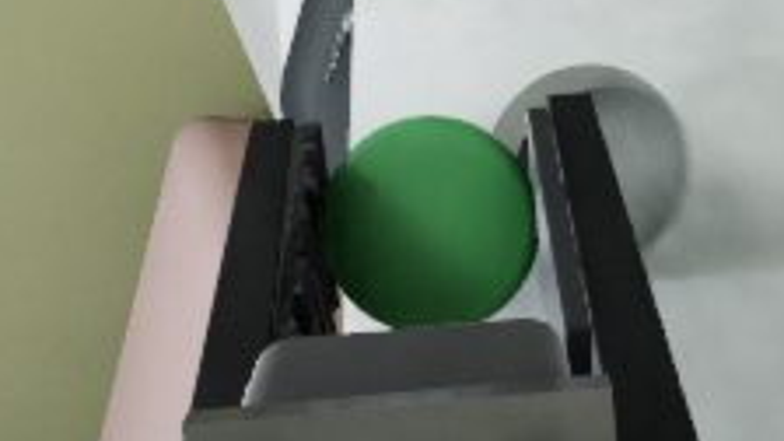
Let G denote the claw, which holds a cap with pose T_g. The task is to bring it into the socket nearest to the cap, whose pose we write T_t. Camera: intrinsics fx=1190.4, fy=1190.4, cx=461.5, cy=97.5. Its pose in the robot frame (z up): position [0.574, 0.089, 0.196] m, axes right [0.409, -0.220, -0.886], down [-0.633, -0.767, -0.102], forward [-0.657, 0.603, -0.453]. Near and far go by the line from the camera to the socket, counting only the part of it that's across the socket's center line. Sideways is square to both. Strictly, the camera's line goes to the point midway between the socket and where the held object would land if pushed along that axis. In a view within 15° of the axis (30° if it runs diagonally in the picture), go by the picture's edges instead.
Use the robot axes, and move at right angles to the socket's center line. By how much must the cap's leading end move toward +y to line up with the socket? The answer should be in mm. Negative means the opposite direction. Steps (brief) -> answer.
Move toward the bottom of the picture ≈ -18.7 mm, along [-0.72, -0.59, 0.36]
Move further from the camera ≈ -14.9 mm, along [-0.35, 0.75, 0.56]
y: -18.7 × -0.59 + -14.9 × 0.75 = -0.1 mm
=> -0.1
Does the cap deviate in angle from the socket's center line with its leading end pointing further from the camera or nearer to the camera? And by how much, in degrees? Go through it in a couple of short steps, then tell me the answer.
Leading end at (435, 212)
20 mm back along its center line: (431, 223)
If it were straight, that would be at (385, 191)
The difference has a component of 49.9 px nearer to the camera
At about 6.07 px/mm, that's 49.9 / 6.07 = 8.2 mm
Its tail end leans asin(8.2 / 20) = 24° that way, so its leading end points further from the camera
=> Further, 24°
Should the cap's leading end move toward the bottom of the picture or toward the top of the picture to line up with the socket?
Up
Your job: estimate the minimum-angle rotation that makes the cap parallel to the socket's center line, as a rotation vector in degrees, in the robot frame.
[-18, -13, 10]
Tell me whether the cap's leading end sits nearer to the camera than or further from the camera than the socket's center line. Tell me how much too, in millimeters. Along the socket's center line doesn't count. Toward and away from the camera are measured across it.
Further, 14.9 mm
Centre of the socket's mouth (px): (582, 165)
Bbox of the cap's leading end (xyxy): [339, 115, 532, 309]
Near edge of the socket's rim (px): (675, 213)
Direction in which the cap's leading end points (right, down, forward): [0.01, 0.02, 1.00]
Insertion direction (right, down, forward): [0.36, 0.24, 0.90]
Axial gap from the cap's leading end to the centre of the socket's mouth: 10.5 mm
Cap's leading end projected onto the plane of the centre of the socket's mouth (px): (458, 221)
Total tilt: 24°
